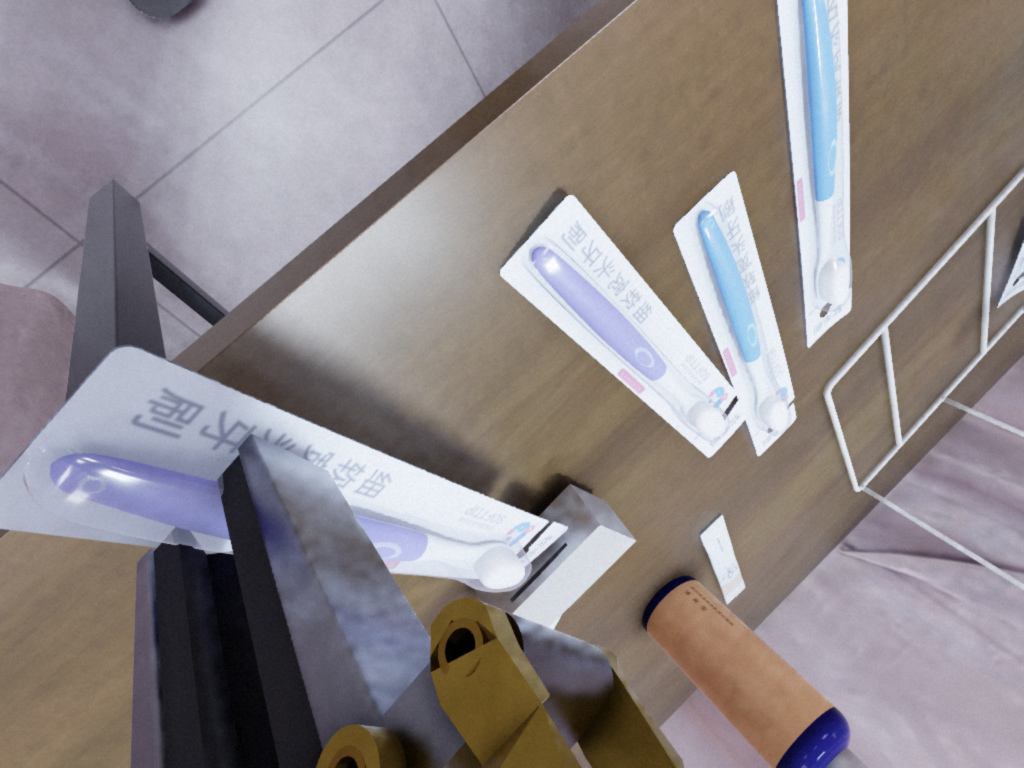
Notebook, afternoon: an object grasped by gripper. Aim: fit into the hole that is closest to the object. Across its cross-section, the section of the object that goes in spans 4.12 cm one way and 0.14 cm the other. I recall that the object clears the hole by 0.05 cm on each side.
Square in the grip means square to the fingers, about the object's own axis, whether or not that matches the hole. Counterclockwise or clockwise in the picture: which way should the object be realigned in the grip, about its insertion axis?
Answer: counterclockwise
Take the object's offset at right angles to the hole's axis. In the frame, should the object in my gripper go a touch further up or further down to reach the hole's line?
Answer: down
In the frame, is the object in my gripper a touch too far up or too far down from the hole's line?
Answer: up
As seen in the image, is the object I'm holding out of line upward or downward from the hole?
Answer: upward
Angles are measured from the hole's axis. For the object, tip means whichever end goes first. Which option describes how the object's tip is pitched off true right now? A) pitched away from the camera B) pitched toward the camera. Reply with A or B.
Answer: A
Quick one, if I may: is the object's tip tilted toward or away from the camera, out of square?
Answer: Away
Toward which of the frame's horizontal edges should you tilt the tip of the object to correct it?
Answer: Toward the bottom edge
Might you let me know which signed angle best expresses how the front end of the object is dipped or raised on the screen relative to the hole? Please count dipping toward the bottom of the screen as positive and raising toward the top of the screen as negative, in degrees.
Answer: -2°
